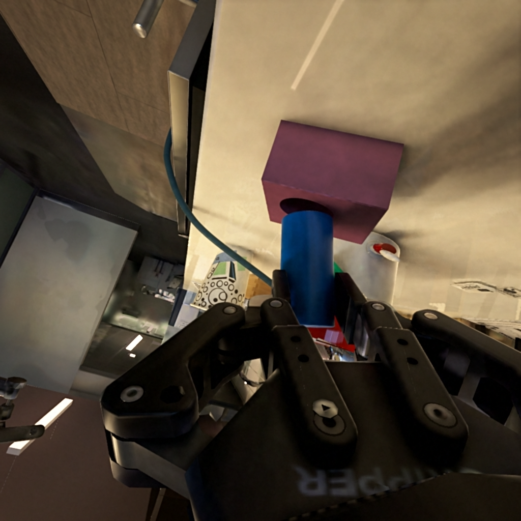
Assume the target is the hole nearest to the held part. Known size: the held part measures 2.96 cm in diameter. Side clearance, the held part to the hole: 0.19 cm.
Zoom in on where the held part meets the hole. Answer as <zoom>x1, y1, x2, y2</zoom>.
<zoom>220, 180, 400, 360</zoom>
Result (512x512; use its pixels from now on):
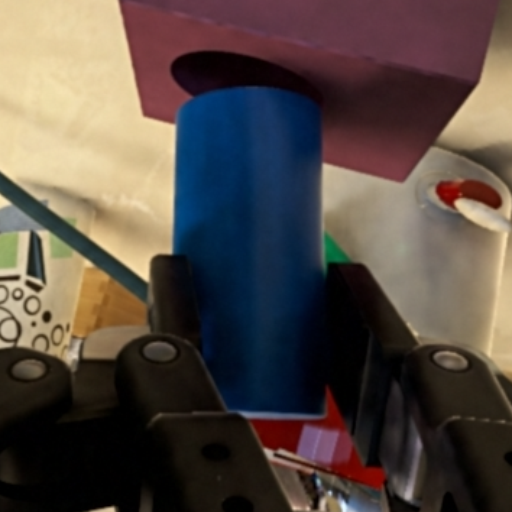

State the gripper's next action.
Swing the held part's rear end 15° left, pivoting on its leading end. Move the held part 1.8 mm left and 2.4 mm to the far side. Then slide it straight in.
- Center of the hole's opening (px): (246, 89)
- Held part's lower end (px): (247, 114)
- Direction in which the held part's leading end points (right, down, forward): [0.04, -0.97, 0.24]
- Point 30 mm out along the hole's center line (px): (206, 222)
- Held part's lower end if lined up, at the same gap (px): (238, 116)
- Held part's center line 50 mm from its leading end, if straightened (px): (179, 347)
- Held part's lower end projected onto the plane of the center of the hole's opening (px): (255, 87)
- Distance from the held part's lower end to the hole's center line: 3.1 mm
